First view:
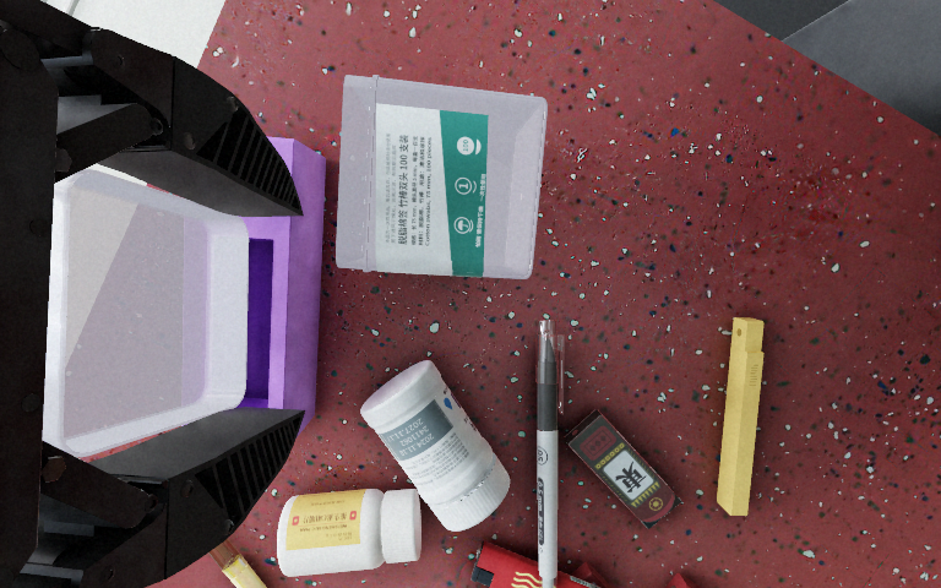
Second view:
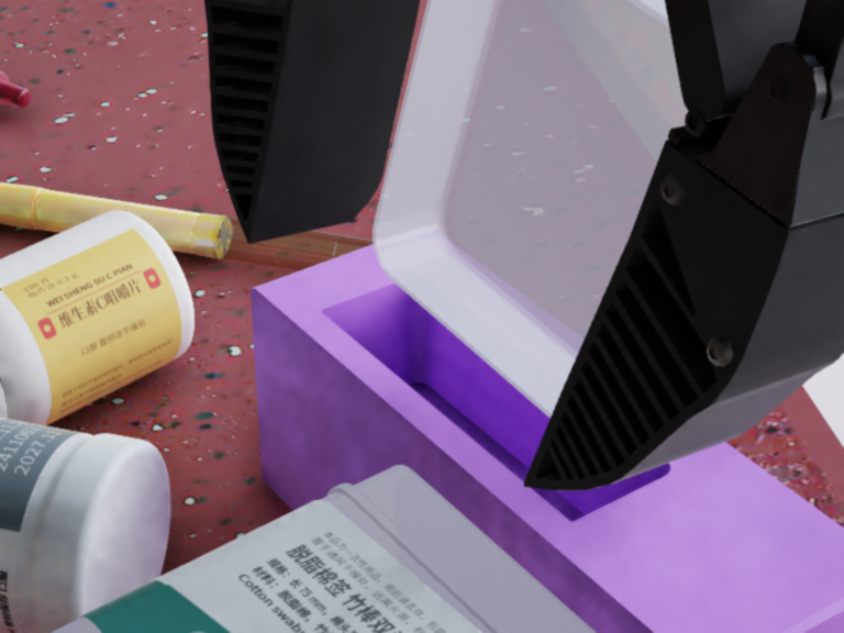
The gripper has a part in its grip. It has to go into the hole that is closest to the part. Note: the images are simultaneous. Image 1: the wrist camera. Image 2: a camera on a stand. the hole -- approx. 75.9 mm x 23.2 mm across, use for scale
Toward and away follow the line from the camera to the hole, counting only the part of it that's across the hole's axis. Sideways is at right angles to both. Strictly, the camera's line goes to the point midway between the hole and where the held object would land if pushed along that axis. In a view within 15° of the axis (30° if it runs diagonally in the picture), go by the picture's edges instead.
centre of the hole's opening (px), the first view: (241, 330)
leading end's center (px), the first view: (227, 311)
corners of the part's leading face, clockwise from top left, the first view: (208, 229), (249, 228), (246, 395), (204, 394)
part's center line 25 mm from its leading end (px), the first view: (179, 311)
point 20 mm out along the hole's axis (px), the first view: (217, 341)
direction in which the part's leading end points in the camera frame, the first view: [0.13, 0.04, 0.99]
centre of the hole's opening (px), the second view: (488, 385)
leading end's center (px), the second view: (526, 355)
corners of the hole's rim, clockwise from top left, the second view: (319, 310), (419, 272), (678, 470), (571, 521)
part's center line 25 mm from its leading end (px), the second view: (564, 235)
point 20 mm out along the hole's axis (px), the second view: (490, 292)
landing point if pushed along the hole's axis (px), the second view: (524, 411)
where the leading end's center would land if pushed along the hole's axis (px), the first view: (240, 306)
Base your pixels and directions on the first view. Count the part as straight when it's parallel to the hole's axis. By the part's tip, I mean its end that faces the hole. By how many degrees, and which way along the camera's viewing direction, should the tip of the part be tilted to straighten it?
5.3° away from the camera
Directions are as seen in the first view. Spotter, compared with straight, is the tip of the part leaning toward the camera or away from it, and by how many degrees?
Toward the camera, 5.3°
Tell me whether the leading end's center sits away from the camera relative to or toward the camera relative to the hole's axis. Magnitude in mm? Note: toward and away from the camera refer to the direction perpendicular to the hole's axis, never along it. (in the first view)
4 mm toward
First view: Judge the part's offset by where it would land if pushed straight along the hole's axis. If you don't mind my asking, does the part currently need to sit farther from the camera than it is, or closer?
farther
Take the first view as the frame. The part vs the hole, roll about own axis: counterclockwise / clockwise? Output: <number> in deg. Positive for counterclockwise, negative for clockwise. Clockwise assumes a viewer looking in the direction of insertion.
5.0
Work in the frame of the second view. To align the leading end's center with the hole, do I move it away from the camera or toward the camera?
away
